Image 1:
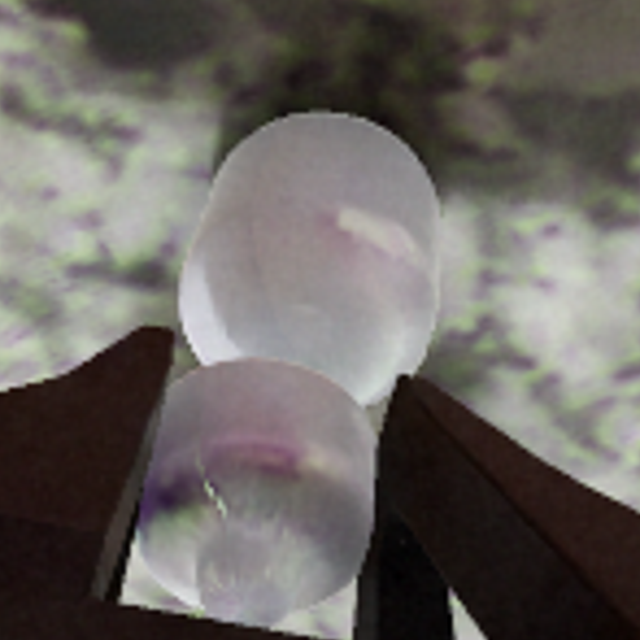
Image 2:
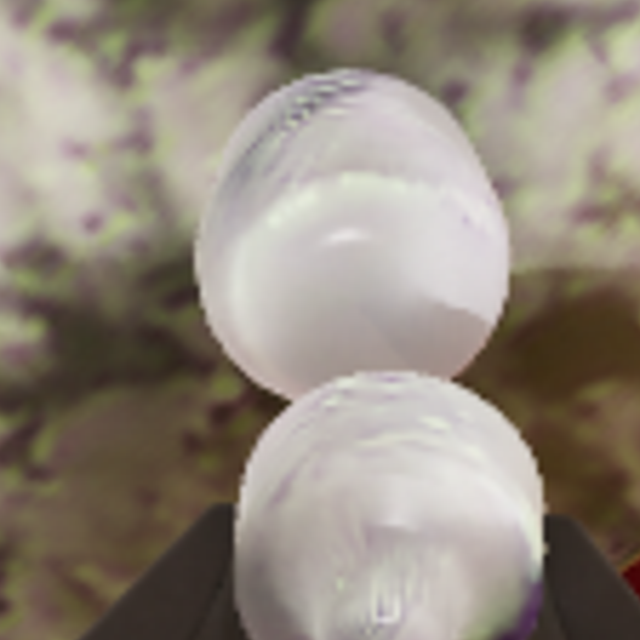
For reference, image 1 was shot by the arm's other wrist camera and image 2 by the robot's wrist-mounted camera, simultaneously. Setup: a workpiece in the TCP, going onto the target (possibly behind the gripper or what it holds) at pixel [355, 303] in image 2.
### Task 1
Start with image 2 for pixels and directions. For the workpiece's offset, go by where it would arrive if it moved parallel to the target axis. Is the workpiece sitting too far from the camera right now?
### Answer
Yes
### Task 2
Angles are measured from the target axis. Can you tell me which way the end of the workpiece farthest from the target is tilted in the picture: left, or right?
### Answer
Left
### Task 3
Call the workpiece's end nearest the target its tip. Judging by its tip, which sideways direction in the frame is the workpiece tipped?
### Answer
Right
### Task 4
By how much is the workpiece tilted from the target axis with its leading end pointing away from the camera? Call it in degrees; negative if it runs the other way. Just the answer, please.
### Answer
+1
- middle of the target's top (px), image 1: [297, 356]
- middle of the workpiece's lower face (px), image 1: [260, 442]
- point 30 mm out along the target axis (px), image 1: [258, 553]
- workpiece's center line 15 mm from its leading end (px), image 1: [249, 557]
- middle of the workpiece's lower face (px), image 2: [392, 500]
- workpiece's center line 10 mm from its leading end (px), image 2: [388, 569]
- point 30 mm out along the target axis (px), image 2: [366, 467]
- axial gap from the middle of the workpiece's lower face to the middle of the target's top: 22 mm
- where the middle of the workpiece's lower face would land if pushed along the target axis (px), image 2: [380, 374]
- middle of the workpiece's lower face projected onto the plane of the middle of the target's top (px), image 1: [290, 302]
